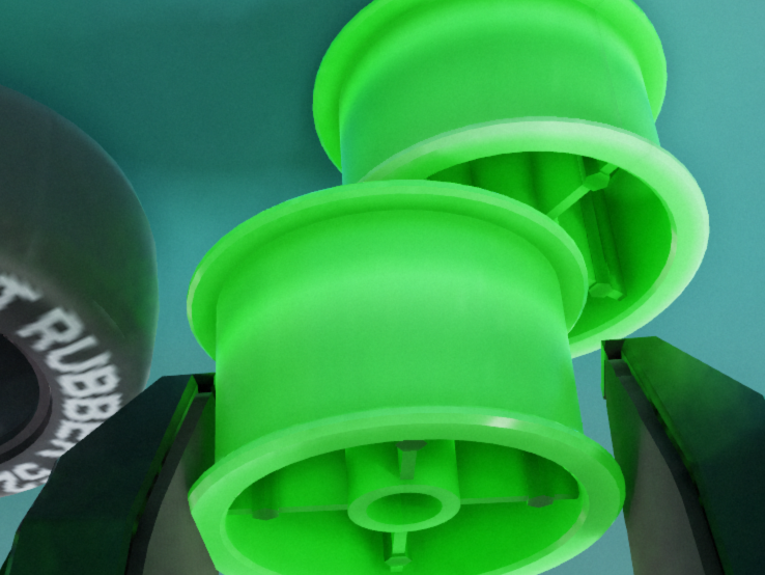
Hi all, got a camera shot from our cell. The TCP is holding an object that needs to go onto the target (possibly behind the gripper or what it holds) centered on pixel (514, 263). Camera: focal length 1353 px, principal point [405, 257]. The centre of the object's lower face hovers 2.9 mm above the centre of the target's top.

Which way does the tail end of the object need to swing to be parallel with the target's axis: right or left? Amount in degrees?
0°
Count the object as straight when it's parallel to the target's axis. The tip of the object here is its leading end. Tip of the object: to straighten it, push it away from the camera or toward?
Away
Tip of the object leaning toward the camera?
Yes
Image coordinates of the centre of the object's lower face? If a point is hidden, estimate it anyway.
[388, 299]
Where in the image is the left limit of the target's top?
[319, 286]
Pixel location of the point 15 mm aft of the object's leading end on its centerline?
[400, 458]
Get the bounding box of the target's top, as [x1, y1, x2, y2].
[319, 125, 712, 373]
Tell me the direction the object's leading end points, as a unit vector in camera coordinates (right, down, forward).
[-0.07, -0.82, 0.57]
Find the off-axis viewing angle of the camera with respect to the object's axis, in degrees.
57
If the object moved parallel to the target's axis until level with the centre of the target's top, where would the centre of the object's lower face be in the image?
[386, 272]
